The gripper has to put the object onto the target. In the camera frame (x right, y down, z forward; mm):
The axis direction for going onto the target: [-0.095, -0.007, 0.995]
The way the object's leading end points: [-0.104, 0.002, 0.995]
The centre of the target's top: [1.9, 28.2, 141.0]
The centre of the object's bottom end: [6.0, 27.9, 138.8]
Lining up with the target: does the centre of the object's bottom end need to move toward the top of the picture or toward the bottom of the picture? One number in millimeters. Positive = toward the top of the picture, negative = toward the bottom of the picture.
-0.3
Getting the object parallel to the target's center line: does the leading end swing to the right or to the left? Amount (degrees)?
0°
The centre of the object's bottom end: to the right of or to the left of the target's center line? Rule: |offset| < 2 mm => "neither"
Right
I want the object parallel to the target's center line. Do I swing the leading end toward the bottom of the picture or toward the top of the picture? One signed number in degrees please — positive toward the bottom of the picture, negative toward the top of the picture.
-1
